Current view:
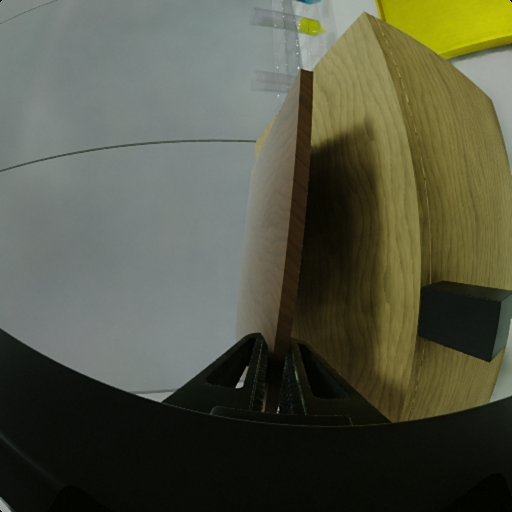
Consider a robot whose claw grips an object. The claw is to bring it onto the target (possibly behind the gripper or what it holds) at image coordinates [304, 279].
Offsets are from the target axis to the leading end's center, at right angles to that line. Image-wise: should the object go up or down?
Down
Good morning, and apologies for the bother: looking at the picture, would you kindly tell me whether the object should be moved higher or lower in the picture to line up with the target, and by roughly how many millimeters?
Lower, by 15 mm
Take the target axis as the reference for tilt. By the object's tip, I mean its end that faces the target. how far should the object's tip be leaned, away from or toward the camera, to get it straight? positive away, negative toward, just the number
+6°
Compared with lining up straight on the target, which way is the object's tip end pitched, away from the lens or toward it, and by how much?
Toward the lens, 6°
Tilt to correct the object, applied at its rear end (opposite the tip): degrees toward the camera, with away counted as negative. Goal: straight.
6°
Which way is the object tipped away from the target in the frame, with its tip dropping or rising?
dropping
